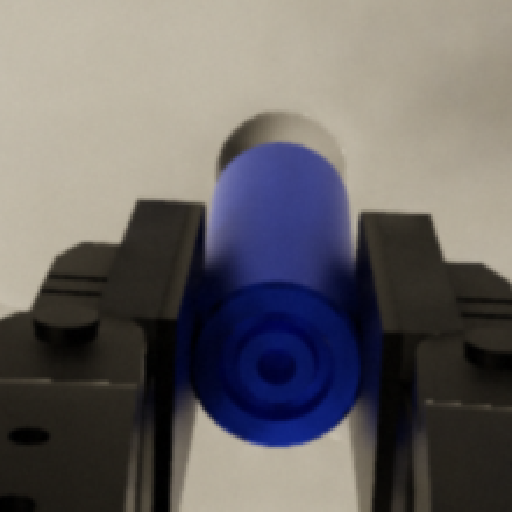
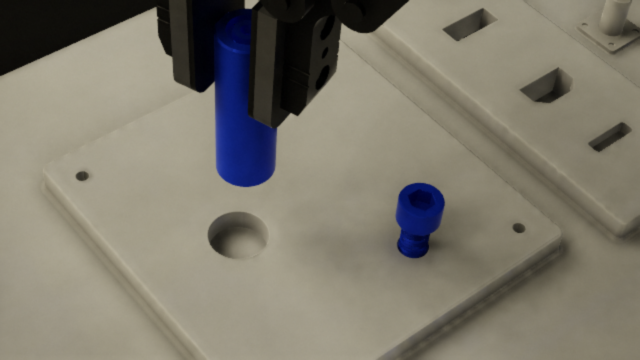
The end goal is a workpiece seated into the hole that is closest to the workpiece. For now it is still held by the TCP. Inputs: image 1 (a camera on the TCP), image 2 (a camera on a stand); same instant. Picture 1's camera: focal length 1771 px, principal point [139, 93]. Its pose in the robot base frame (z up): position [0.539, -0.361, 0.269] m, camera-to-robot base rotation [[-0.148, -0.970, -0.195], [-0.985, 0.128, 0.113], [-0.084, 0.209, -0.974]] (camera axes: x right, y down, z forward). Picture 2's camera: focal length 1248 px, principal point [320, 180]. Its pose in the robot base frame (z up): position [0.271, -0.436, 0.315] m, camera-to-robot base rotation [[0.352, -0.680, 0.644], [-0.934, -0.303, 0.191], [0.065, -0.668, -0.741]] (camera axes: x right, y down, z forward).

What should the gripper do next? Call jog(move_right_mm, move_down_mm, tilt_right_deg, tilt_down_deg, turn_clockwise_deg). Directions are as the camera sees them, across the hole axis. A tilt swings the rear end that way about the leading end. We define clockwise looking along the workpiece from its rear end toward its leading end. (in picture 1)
jog(0.1, 3.0, 0, -1, 0)
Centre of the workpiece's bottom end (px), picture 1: [280, 207]
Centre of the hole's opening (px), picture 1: [282, 174]
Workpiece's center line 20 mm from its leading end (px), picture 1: [278, 262]
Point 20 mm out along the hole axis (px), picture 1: [281, 216]
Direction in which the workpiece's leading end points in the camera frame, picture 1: [0.08, -0.23, 0.97]
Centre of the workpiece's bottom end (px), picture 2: [245, 165]
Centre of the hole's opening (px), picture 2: [238, 234]
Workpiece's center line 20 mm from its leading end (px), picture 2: [246, 114]
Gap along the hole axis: 0.0262 m
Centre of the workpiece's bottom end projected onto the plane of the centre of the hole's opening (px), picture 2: [243, 227]
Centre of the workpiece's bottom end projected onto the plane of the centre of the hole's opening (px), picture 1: [281, 153]
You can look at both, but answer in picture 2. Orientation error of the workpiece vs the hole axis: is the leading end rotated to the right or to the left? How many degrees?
1° right
